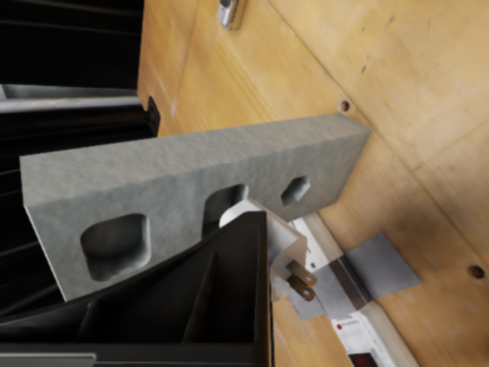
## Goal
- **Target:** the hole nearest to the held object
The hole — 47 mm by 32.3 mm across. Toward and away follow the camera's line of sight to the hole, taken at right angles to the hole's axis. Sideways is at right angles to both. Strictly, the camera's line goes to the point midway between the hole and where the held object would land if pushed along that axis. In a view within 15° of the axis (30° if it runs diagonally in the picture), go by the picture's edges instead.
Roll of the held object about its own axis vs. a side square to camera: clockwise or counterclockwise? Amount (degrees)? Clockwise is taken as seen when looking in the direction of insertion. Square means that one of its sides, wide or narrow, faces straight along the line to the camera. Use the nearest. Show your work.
Across its leading end, its midline runs from (222, 240) to (256, 217)
Square to the camera, that would run from (225, 245) to (253, 211)
So it's rolled about 26° clockwise
=> clockwise, 26°
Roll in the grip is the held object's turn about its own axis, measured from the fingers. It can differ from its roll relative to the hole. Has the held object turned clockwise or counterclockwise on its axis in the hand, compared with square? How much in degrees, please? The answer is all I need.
clockwise, 1°
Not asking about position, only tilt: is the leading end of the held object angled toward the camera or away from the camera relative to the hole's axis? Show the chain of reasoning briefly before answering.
If it were straight, the held object would be seen about 59° from end-on
It's seen about 55° from end-on
Its back end leans 59 - 55 = 4° toward the camera, so its leading end points away from the camera
=> away
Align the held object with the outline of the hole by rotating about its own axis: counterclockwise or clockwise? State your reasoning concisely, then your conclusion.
Across its leading end, its midline runs from (222, 240) to (256, 217)
Matched to the hole, that would run from (222, 236) to (256, 220)
So it's rolled about 13° counterclockwise
=> clockwise
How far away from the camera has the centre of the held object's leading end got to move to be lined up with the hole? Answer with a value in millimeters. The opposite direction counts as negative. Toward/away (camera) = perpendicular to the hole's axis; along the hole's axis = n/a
0.7
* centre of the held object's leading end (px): (239, 228)
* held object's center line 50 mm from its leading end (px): (302, 281)
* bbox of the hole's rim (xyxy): [201, 183, 248, 241]
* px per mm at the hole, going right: 1.5
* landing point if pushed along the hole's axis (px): (226, 211)
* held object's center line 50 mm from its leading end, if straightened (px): (292, 294)
